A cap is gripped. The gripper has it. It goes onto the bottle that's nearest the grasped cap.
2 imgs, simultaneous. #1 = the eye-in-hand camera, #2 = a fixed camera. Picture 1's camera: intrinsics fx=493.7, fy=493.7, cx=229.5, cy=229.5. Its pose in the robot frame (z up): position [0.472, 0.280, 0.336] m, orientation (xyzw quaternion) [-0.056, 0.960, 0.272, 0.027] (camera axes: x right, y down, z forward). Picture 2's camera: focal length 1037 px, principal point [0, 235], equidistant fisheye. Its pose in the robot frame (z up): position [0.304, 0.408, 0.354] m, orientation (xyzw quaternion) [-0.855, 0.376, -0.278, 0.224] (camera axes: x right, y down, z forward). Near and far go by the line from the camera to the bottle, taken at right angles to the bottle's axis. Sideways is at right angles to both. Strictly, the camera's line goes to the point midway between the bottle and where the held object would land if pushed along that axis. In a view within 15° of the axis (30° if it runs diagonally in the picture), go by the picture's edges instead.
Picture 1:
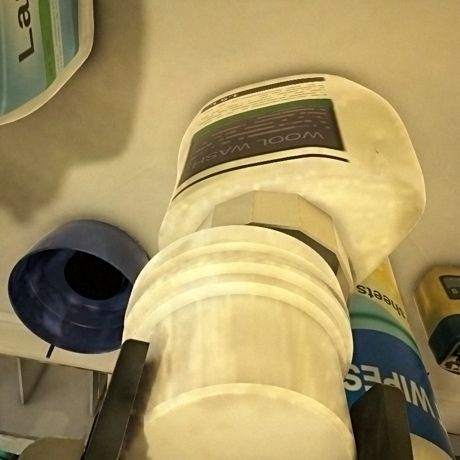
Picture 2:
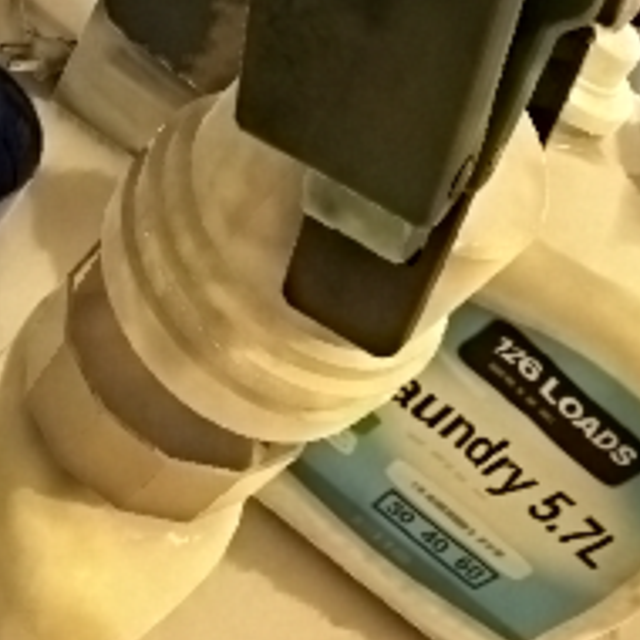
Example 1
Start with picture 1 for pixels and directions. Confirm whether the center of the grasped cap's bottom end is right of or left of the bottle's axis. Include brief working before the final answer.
Leading end at [236, 312], bottle at [266, 295]
Gap along the axis ≈ 13.1 mm
Pushed straight on, it lands at [238, 289]
Its miss has a component of 28.0 px left
Scale that way ≈ 2.65 px/mm
Offset = 28.0 / 2.65 = 10.6 mm
Answer: left

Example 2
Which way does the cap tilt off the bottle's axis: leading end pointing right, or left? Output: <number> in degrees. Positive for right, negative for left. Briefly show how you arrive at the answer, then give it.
Leading end at [236, 312]
50 mm back along its center line: [237, 430]
If it were straight, that would be at [222, 435]
The difference has a component of 14.5 px right
At about 3.73 px/mm, that's 14.5 / 3.73 = 3.9 mm
Its rear end leans asin(3.9 / 50) = 4° that way, so its leading end points left
Answer: -4

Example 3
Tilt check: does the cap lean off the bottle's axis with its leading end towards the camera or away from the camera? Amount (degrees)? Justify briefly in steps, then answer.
Leading end at [236, 312]
50 mm back along its center line: [237, 430]
If it were straight, that would be at [222, 435]
The difference has a component of 5.7 px towards the camera
At about 2.38 px/mm, that's 5.7 / 2.38 = 2.4 mm
Its rear end leans asin(2.4 / 50) = 3° that way, so its leading end points away from the camera
Answer: 3° away

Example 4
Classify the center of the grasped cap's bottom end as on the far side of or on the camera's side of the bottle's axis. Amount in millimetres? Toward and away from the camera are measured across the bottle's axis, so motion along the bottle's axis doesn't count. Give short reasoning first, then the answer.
Picture 1: leading end at [236, 312], bottle at [266, 295]
Picture 2: leading end at [256, 284], bottle at [203, 341]
Let g be the gap along the axis, d the offset away from picture 1's camera, and s the offset to the right in picture 1
s ≈ -10.6 mm
In picture 1 it looks 6.3 mm out along the axis: 0.63 g + 0.78 d + 0.03 s = 6.3
In picture 2 it looks 0.7 mm across the axis (right is positive): -0.99 d + 0.12 s = 0.7
Solving: g = 13.0 mm, d = -2.0 mm
Answer: 2.0 mm to the camera's side
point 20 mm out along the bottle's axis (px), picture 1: [265, 332]
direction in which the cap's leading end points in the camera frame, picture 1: [0.00, -0.48, 0.88]
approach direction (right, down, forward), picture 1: [0.08, -0.52, 0.85]
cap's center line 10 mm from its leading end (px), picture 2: [280, 261]
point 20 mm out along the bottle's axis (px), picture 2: [247, 290]
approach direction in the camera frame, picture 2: [-0.31, 0.59, 0.75]
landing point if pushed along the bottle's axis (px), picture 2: [228, 316]

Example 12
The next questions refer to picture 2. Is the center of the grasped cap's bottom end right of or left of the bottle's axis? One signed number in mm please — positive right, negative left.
0.7

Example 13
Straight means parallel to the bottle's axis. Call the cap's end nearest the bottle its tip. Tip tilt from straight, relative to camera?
4° away from the camera.

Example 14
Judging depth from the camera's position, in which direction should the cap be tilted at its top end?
Away from the camera's position
